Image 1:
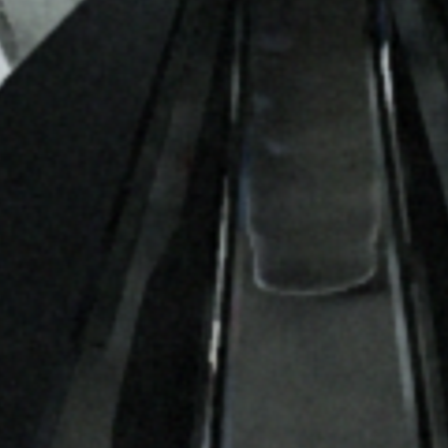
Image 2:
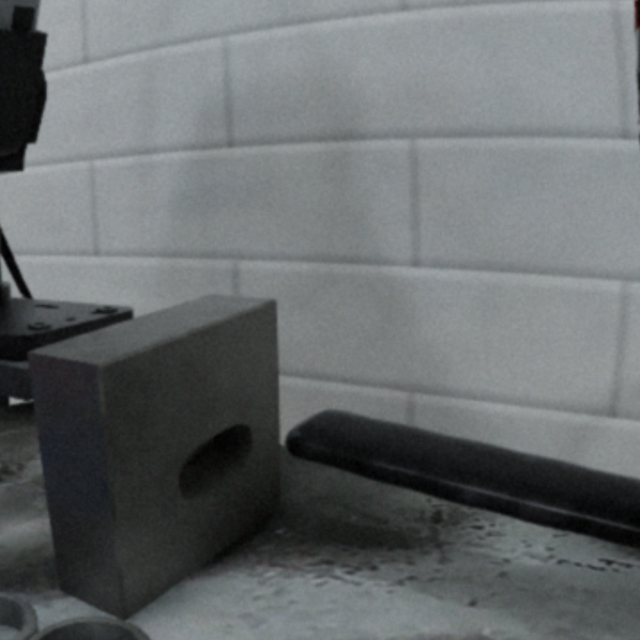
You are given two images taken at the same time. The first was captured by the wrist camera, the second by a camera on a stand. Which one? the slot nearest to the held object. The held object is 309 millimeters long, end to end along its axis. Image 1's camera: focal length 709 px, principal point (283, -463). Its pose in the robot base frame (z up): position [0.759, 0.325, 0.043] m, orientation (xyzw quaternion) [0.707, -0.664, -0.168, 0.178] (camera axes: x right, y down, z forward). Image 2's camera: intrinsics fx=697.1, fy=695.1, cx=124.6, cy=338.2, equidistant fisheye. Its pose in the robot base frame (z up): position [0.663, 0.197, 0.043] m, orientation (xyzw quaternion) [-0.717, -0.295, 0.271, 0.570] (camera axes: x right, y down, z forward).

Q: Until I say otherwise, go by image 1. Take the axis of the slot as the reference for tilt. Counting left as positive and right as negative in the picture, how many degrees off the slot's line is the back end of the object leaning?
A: 2°
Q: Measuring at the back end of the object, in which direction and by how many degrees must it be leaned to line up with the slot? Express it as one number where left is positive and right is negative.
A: -2°
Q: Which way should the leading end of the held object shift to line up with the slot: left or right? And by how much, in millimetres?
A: Right, 7.6 mm
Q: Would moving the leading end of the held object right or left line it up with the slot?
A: Right
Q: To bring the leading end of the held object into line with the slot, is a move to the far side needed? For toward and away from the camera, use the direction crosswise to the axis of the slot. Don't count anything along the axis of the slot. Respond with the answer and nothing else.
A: Yes
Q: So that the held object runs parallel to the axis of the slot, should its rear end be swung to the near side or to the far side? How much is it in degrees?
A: Near side, 4°
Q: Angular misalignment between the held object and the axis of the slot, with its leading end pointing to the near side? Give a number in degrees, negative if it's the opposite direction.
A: 4
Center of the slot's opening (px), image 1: (358, 253)
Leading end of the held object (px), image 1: (314, 275)
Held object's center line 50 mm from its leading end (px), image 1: (309, 105)
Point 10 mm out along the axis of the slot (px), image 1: (360, 231)
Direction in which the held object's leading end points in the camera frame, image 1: [0.03, 0.91, 0.41]
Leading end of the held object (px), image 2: (302, 428)
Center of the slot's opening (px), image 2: (217, 460)
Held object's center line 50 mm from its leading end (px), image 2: (545, 489)
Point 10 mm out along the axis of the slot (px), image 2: (258, 470)
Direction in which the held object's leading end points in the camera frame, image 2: [-0.75, -0.17, 0.64]
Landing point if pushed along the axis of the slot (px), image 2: (241, 416)
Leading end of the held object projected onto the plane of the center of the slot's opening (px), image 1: (314, 307)
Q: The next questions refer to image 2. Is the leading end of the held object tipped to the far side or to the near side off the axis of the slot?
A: Near side
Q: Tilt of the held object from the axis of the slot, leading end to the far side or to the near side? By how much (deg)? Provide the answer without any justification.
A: Near side, 3°
